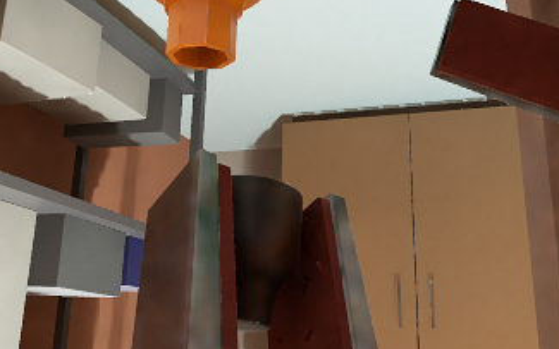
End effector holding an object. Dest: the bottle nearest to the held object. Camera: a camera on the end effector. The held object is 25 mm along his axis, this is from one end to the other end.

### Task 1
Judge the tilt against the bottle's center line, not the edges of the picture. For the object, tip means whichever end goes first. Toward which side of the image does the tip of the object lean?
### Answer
Right
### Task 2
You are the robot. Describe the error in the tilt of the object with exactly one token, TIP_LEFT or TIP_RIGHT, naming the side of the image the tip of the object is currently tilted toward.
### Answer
TIP_RIGHT
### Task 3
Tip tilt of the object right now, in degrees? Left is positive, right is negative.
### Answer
-3°
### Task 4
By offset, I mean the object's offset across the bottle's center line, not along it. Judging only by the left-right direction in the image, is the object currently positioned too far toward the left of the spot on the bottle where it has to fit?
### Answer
No
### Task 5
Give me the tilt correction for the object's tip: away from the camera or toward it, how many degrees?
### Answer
Toward the camera, 10°
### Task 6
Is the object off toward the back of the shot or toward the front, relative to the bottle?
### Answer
Toward the front
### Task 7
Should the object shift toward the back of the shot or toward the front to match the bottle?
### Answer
Toward the back
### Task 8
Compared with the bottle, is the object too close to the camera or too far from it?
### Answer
Too close
